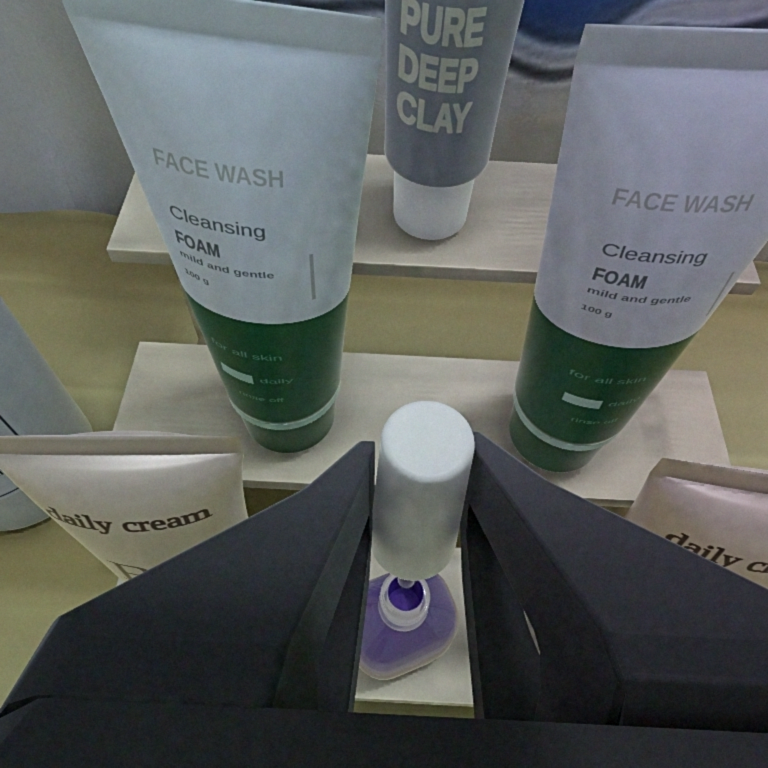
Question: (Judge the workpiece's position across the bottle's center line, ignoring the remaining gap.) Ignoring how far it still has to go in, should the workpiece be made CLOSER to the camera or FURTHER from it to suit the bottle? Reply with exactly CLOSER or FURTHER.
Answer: FURTHER
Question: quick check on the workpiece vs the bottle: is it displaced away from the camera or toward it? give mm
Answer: toward the camera, 2 mm
